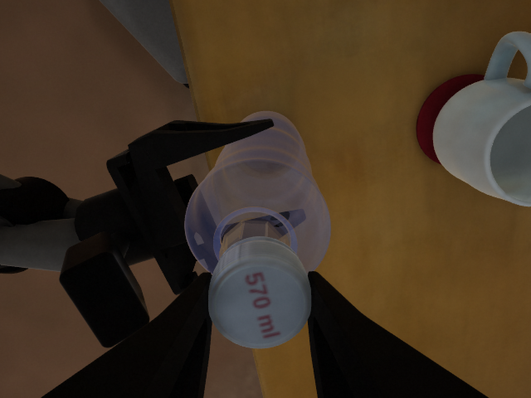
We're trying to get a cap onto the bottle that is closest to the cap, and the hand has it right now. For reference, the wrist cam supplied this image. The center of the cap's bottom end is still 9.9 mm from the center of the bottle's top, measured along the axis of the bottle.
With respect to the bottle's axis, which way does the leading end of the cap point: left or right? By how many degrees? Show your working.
Leading end at (259, 277)
10 mm back along its center line: (259, 291)
If it were straight, that would be at (258, 294)
The difference has a component of 1.4 px right
At about 3.01 px/mm, that's 1.4 / 3.01 = 0.5 mm
Its rear end leans asin(0.5 / 10) = 3° that way, so its leading end points left
Final answer: left, 3°
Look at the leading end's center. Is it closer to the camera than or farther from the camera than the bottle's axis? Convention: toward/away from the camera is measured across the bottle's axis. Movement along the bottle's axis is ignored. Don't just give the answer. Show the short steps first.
Leading end at (259, 277), bottle at (252, 266)
Gap along the axis ≈ 9.9 mm
Pushed straight on, it lands at (260, 262)
Its miss has a component of 4.7 px closer to the camera
Scale that way ≈ 2.23 px/mm
Offset = 4.7 / 2.23 = 2.1 mm
Final answer: closer
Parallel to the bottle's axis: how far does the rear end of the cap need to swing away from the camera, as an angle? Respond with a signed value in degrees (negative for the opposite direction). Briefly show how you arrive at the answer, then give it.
If it were straight, the cap would be seen about 34° from end-on
It's seen about 28° from end-on
Its rear end leans 34 - 28 = 6° closer to the camera, so its leading end points farther from the camera
Final answer: 6
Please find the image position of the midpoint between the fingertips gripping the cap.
(259, 286)
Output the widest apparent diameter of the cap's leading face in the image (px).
89 px
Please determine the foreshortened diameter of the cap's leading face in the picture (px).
80 px
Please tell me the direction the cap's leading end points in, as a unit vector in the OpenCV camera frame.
[-0.03, -0.27, 0.96]
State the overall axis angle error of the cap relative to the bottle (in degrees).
6°
